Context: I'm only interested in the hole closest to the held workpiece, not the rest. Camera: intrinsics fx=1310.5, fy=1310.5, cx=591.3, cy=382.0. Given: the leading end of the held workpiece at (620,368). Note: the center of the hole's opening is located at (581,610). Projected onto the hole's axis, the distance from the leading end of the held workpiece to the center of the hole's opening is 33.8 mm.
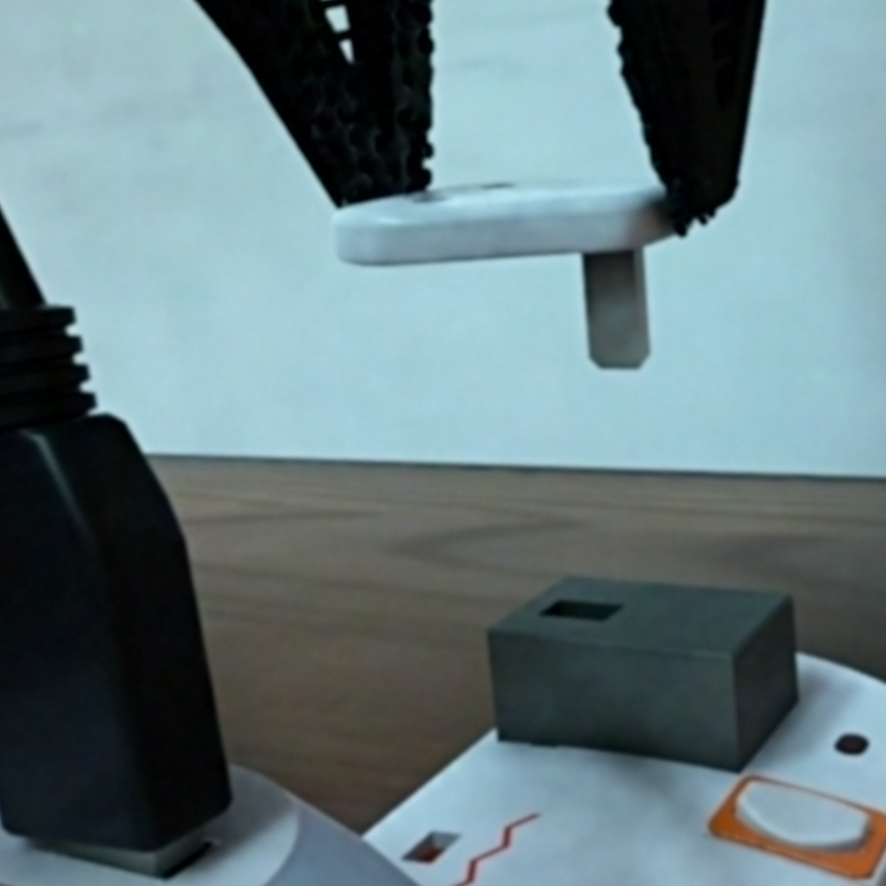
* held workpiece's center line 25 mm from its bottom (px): (608,189)
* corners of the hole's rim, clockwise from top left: (536,615), (559,599), (625,605), (604,621)
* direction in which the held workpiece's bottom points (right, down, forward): [0.07, 0.97, 0.22]
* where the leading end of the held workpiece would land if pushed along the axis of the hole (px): (638,597)
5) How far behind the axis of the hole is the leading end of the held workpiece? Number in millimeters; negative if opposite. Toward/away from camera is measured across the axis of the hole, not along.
+3
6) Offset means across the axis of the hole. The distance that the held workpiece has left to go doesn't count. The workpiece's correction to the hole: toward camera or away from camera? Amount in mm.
Toward camera, 3 mm.
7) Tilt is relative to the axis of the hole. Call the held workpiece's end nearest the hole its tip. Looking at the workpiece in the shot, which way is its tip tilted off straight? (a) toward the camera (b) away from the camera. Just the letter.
b
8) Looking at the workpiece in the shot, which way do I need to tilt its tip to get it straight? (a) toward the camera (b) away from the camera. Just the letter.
a
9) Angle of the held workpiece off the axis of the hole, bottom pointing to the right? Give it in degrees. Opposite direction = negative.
0
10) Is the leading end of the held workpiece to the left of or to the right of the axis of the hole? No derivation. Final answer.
right
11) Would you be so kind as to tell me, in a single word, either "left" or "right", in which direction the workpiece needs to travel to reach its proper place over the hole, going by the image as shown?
left
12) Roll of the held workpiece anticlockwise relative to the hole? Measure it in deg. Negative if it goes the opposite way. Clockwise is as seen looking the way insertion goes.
+3
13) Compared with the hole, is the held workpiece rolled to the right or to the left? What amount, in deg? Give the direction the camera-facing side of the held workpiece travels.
right, 3°
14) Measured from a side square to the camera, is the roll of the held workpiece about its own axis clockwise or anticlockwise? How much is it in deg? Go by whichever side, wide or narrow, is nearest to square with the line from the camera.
clockwise, 24°
